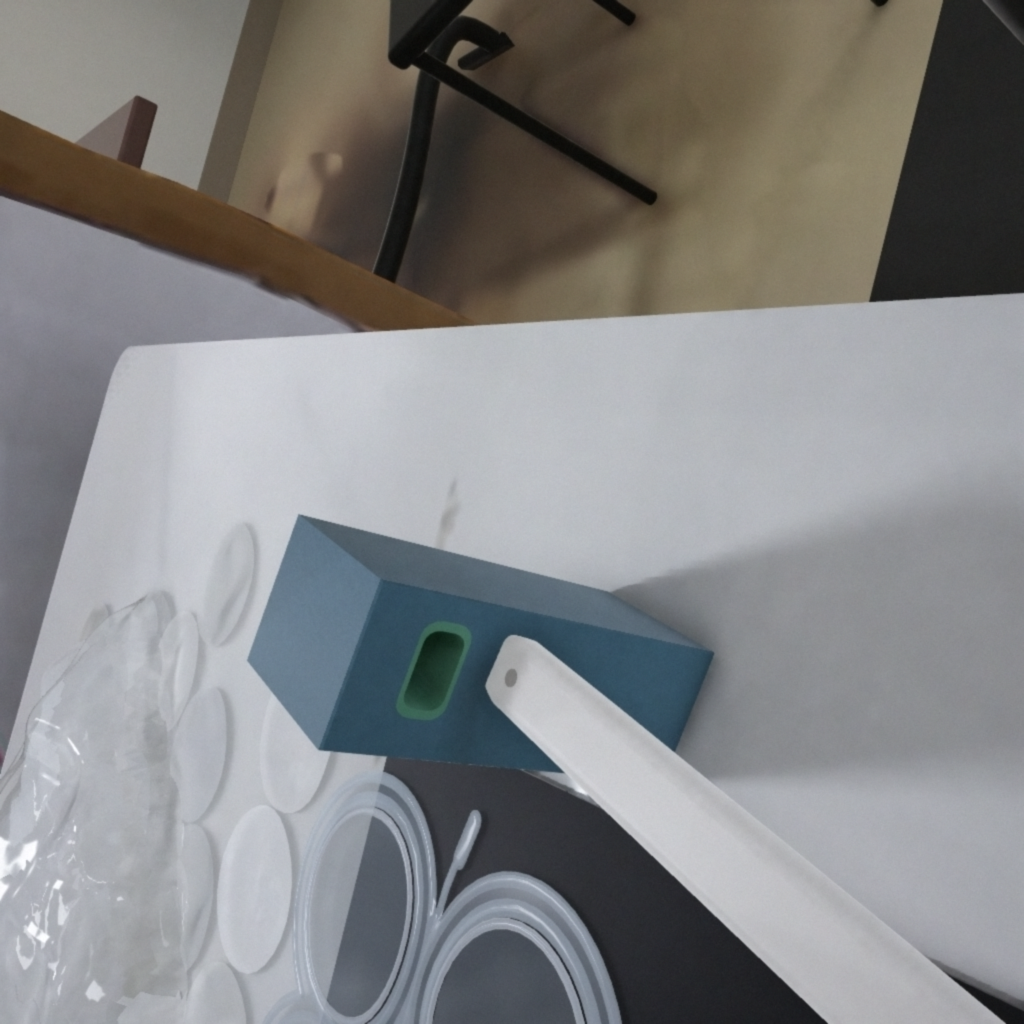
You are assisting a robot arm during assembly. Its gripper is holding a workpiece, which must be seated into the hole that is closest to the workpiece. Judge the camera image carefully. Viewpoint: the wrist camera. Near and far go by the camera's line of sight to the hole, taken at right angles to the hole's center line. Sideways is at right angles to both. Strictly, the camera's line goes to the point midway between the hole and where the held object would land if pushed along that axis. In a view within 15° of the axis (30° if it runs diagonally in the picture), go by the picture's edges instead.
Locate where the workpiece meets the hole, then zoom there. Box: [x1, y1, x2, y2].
[300, 450, 640, 790]
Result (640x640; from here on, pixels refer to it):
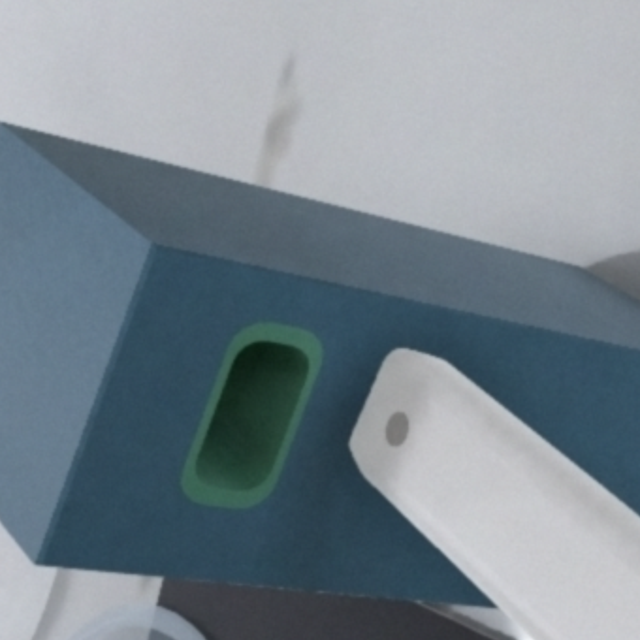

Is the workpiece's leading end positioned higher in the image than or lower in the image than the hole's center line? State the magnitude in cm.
0.85 cm higher

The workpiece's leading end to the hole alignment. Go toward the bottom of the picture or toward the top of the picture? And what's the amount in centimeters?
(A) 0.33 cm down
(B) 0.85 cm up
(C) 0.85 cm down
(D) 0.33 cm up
C
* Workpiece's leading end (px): [382, 399]
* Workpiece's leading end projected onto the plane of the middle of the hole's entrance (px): [331, 359]

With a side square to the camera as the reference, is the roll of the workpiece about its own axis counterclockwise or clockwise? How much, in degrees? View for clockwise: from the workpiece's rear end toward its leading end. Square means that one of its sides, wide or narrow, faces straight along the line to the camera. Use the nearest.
22° counterclockwise
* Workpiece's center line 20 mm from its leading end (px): [506, 507]

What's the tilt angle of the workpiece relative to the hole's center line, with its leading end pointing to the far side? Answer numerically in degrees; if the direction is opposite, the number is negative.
1

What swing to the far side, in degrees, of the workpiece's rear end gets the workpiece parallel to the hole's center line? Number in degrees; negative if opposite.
1

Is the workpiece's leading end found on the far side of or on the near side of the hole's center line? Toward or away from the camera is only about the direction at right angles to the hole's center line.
Far side

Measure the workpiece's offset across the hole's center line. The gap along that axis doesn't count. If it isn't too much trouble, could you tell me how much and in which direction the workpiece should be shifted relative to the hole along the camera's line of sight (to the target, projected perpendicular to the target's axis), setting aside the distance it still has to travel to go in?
2.9 mm toward the camera

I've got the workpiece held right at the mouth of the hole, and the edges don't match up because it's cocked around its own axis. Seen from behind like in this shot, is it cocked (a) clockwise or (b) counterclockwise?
a

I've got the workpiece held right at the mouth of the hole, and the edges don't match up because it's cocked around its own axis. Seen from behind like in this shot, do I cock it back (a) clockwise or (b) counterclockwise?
b
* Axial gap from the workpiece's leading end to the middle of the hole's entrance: 0.91 cm
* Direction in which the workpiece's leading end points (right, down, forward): [-0.50, -0.31, 0.81]

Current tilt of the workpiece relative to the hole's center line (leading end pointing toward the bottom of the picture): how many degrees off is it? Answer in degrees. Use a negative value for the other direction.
-2

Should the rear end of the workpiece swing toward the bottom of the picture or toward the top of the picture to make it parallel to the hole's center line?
Up
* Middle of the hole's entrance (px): [252, 416]
